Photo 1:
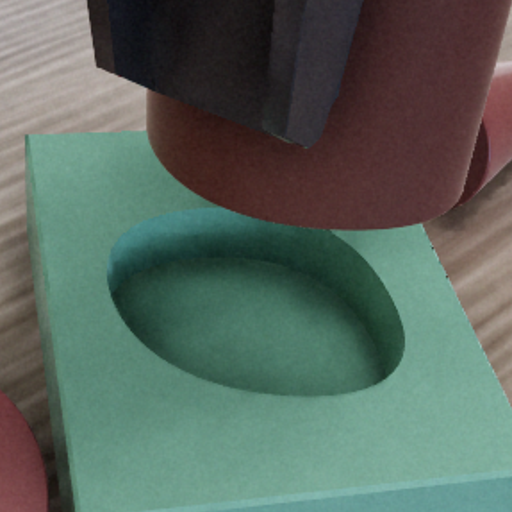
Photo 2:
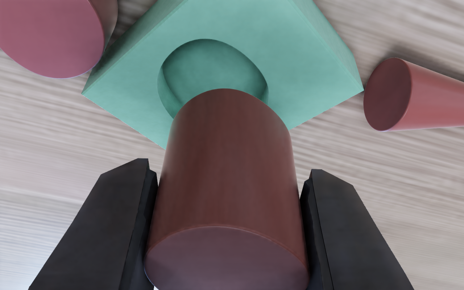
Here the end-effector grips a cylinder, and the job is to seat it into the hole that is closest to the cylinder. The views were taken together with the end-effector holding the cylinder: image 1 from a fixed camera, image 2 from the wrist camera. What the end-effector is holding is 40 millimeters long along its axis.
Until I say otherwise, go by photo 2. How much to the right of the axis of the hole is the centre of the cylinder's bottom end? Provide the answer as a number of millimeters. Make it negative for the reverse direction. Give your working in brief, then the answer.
Leading end at (229, 144), hole at (211, 95)
Gap along the axis ≈ 20.6 mm
Pushed straight in, it lands at (231, 96)
Its miss has a component of 19.9 px to the right
Scale that way ≈ 3.13 px/mm
Offset = 19.9 / 3.13 = 6.4 mm
=> 6.4

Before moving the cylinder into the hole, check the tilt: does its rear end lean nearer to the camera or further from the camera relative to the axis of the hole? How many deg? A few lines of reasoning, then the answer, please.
If it were straight, the cylinder would be seen about 49° from end-on
It's seen about 45° from end-on
Its rear end leans 49 - 45 = 4° nearer to the camera, so its leading end points further from the camera
=> 4° nearer

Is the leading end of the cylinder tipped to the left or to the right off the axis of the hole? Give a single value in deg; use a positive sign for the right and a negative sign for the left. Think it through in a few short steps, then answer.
Leading end at (229, 144)
30 mm back along its center line: (223, 238)
If it were straight, that would be at (223, 242)
The difference has a component of 1.0 px to the left
At about 4.37 px/mm, that's 1.0 / 4.37 = 0.2 mm
Its rear end leans asin(0.2 / 30) = 0° that way
=> 0

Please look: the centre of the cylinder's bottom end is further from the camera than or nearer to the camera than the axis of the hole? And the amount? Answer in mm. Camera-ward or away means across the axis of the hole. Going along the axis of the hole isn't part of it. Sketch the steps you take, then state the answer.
Photo 2: leading end at (229, 144), hole at (211, 95)
Photo 1: leading end at (299, 151), hole at (253, 295)
Let g be the gap along the axis, d the offset away from photo 2's camera, and s the offset to the right in photo 2
s ≈ 6.4 mm
In photo 2 it looks 13.0 mm out along the axis: 0.66 g + 0.75 d - 0.03 s = 13.0
In photo 1 it looks 18.9 mm out along the axis: 0.71 g - 0.3 d + 0.63 s = 18.9
Solving: g = 20.7 mm, d = -0.6 mm
=> 0.6 mm nearer
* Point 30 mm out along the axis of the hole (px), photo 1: (289, 113)
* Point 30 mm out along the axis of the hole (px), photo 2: (203, 170)
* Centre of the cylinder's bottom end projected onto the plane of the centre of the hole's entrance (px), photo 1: (274, 268)
